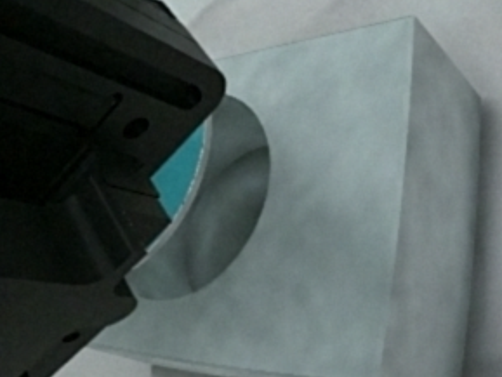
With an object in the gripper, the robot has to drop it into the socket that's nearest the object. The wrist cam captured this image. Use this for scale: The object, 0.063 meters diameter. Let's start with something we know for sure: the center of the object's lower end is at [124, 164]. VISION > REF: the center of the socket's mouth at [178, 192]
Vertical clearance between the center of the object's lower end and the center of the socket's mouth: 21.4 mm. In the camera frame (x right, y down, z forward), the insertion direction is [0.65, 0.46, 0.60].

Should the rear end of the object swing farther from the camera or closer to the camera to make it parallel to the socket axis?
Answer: closer

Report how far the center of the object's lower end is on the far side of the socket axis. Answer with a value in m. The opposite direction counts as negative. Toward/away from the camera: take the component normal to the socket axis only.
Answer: 0.0007
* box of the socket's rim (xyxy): [102, 92, 270, 299]
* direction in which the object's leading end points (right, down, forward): [0.69, 0.43, 0.58]
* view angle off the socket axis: 48 degrees
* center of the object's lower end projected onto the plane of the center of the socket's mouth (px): [177, 191]
